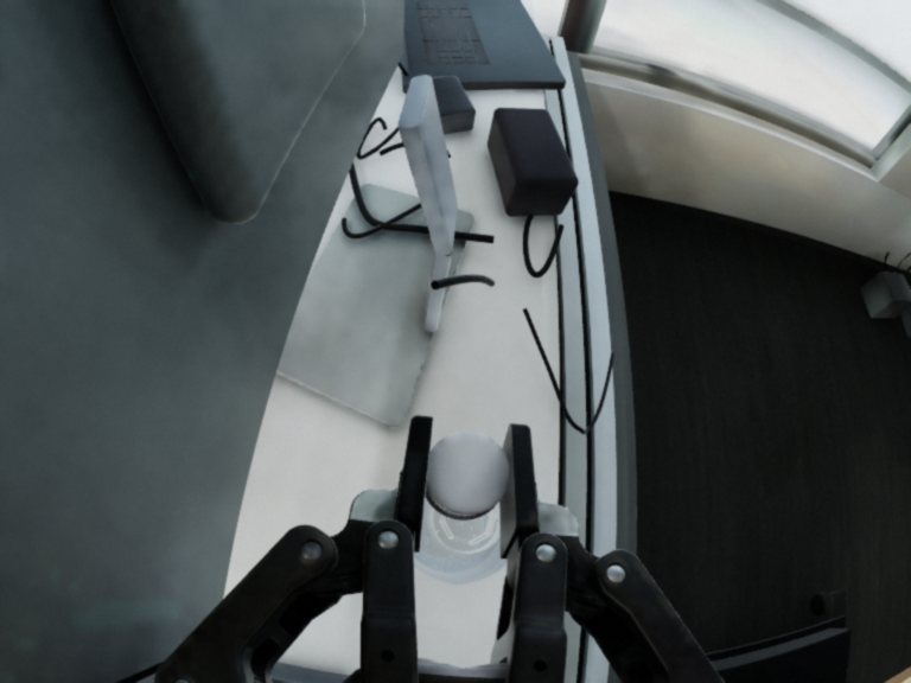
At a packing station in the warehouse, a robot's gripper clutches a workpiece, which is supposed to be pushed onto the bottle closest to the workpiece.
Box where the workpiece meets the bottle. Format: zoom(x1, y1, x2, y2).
zoom(380, 380, 560, 560)
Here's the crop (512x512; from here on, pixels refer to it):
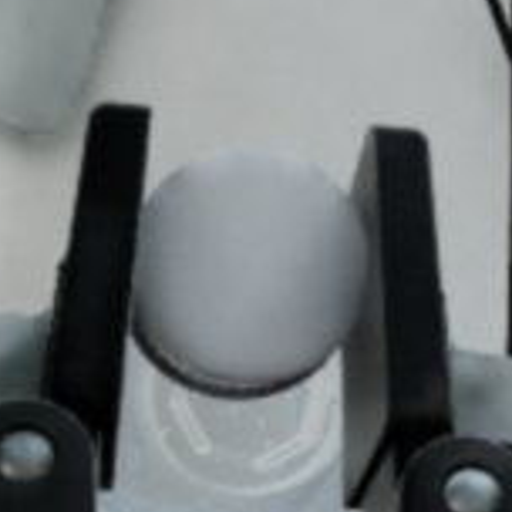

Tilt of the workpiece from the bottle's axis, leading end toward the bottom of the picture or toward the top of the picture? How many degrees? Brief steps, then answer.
Leading end at x=237, y=283
10 mm back along its center line: x=245, y=270
If it were straight, that would be at x=245, y=271
The difference has a component of 1.0 px toward the top of the picture
At about 9.07 px/mm, that's 1.0 / 9.07 = 0.1 mm
Its tail end leans asin(0.1 / 10) = 1° that way, so its leading end points toward the bottom of the picture
=> 1° down

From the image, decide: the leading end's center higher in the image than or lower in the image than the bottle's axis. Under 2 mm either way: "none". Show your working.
Leading end at x=237, y=283, bottle at x=254, y=393
Gap along the axis ≈ 25.3 mm
Pushed straight on, it lands at x=220, y=305
Its miss has a component of 88.3 px toward the top of the picture
Scale that way ≈ 7.32 px/mm
Offset = 88.3 / 7.32 = 12.1 mm
=> higher

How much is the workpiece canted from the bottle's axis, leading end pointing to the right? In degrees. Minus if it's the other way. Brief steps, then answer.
Leading end at x=237, y=283
10 mm back along its center line: x=245, y=270
If it were straight, that would be at x=245, y=271
The difference has a component of 0.0 px to the right
At about 9.23 px/mm, that's 0.0 / 9.23 = 0.0 mm
Its tail end leans asin(0.0 / 10) = 0° that way
=> 0

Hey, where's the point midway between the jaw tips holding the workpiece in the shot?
x=251, y=162

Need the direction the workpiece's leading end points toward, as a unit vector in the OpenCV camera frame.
[-0.07, 0.42, 0.90]

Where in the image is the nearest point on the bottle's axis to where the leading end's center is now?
x=277, y=385

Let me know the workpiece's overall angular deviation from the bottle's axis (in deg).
1
